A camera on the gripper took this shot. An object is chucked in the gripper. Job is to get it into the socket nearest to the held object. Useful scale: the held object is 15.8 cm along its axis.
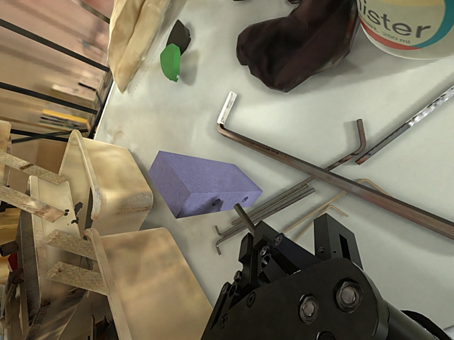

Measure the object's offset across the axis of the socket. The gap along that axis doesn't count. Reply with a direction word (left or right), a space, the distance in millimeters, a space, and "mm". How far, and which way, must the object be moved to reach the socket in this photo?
left 9.4 mm
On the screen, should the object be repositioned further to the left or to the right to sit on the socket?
It should be repositioned further to the left.
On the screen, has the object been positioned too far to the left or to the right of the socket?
It has been positioned too far to the right.
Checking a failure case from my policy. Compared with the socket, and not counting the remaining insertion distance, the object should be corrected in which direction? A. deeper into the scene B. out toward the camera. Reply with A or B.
A
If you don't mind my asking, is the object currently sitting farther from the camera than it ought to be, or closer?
closer
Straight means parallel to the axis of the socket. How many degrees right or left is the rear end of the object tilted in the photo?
6.4° left.
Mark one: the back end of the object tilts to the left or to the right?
left
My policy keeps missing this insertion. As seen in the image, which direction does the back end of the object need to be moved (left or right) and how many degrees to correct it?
Right, 6.4 degrees
